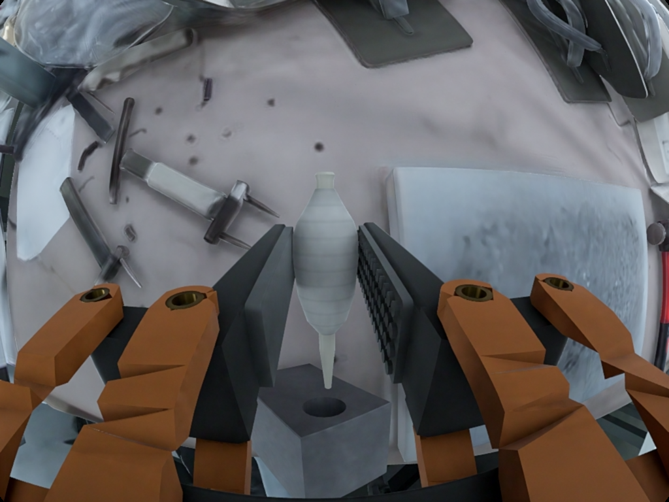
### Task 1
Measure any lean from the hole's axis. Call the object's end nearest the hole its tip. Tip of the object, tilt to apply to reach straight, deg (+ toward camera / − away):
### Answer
12.2°
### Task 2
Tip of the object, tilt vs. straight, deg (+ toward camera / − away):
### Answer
-12.2°
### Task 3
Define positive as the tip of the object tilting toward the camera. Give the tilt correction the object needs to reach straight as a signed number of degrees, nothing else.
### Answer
12.2
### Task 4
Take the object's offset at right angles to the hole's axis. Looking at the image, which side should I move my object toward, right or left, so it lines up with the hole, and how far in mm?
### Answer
Left, 2 mm
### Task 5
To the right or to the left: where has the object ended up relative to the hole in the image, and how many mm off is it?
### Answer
To the right, 2 mm
